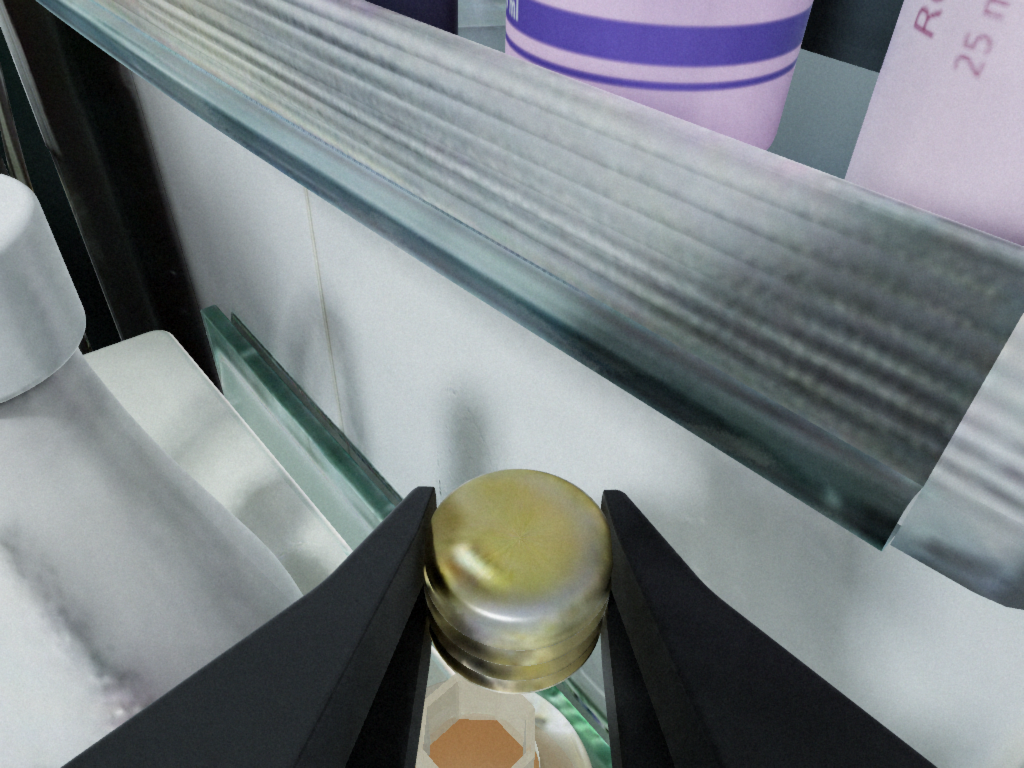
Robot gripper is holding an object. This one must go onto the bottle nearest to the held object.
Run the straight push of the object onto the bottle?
No. Tilt the object's top 3.9° further from the camera, pivoting on its leading end. Move the object 5.5 mm to the left and 6.0 mm nearer to the camera. Then slide it straight on.
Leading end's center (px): [514, 606]
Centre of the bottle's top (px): [475, 729]
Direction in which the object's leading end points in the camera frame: [-0.02, 0.71, 0.70]
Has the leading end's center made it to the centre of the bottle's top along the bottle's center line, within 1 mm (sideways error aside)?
No
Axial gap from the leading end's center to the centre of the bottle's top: 26.7 mm
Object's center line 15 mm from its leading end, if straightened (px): [518, 544]
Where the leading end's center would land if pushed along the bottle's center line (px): [509, 695]
